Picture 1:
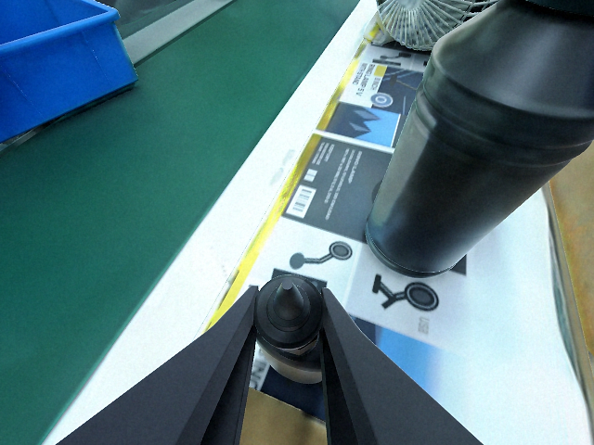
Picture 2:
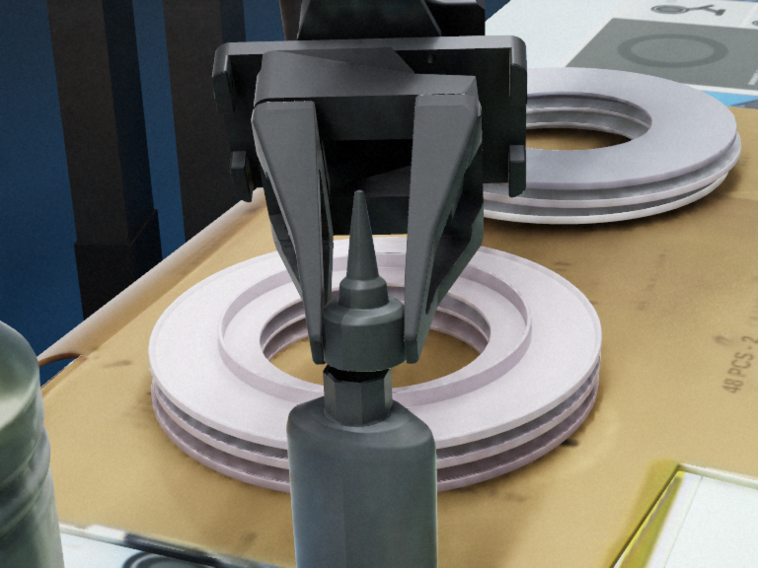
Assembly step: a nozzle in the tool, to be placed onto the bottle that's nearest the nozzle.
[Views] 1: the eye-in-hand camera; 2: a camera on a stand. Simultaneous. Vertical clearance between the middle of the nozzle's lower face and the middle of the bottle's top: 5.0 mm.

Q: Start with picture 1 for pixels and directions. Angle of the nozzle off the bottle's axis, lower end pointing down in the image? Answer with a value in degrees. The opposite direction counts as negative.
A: -8
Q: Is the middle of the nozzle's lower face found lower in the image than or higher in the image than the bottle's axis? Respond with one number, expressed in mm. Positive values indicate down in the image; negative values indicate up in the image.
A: -1.9
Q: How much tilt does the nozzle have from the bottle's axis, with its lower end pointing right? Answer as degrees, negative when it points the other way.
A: 0
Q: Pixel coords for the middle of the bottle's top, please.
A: [296, 322]
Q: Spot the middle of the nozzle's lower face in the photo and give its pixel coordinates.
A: [289, 315]
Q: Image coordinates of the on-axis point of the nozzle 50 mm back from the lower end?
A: [287, 286]
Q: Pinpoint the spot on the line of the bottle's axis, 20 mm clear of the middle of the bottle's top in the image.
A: [296, 308]
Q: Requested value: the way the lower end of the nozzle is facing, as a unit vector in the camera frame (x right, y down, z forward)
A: [-0.02, 0.45, 0.89]
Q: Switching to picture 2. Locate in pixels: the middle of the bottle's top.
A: [357, 368]
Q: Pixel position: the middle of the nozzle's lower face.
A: [365, 357]
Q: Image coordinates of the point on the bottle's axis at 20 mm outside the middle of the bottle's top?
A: [354, 310]
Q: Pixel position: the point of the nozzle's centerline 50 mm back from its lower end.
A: [359, 197]
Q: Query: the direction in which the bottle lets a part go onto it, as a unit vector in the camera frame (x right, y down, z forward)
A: [0.03, 0.90, 0.43]
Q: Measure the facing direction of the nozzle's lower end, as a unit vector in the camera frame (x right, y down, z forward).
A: [0.03, 0.95, 0.30]
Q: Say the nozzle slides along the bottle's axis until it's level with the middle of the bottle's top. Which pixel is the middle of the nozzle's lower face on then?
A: [366, 371]
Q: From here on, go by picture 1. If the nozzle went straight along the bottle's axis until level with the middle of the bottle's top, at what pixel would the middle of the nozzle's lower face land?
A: [289, 318]
